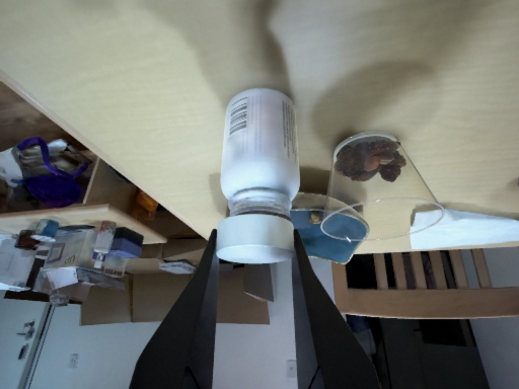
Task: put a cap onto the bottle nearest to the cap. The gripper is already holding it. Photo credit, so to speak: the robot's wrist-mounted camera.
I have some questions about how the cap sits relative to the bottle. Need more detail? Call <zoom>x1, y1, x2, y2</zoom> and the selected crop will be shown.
<zoom>200, 140, 340, 280</zoom>
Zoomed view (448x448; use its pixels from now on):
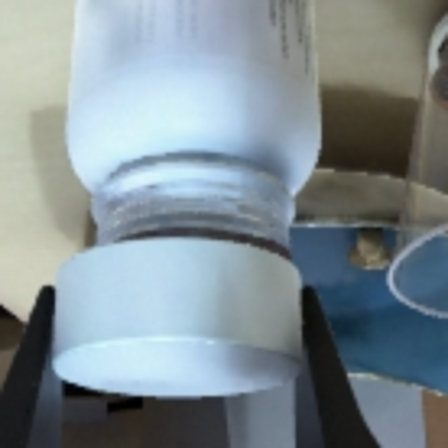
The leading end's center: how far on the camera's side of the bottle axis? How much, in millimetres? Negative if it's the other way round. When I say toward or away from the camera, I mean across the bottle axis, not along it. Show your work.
Leading end at (178, 280), bottle at (194, 269)
Gap along the axis ≈ 2.7 mm
Pushed straight on, it lands at (178, 266)
Its miss has a component of 3.4 px closer to the camera
Scale that way ≈ 1.94 px/mm
Offset = 3.4 / 1.94 = 1.8 mm
So: 1.8
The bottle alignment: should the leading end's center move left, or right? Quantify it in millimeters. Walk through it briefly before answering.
Leading end at (178, 280), bottle at (194, 269)
Gap along the axis ≈ 2.7 mm
Pushed straight on, it lands at (178, 266)
Its miss has a component of 15.6 px left
Scale that way ≈ 5.39 px/mm
Offset = 15.6 / 5.39 = 2.9 mm
So: 2.9 mm right
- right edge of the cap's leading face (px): (299, 280)
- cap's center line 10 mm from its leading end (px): (177, 333)
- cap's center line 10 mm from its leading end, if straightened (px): (177, 333)
